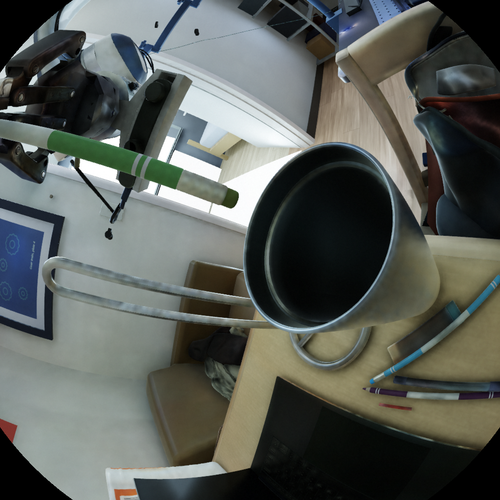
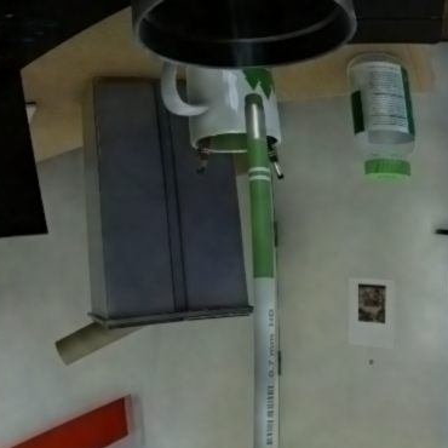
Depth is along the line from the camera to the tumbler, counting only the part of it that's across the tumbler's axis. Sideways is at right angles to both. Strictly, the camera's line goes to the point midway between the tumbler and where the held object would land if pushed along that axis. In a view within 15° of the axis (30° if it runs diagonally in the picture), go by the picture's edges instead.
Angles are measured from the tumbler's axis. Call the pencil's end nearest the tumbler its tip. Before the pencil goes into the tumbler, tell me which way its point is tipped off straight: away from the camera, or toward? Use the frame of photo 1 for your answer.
Toward
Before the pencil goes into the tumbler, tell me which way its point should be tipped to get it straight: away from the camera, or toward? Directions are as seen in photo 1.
Away
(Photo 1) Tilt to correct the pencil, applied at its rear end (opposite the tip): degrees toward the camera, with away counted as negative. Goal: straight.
9°
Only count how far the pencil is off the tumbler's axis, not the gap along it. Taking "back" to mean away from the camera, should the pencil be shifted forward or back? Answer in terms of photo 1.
forward
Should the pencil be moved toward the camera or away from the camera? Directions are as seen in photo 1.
toward the camera
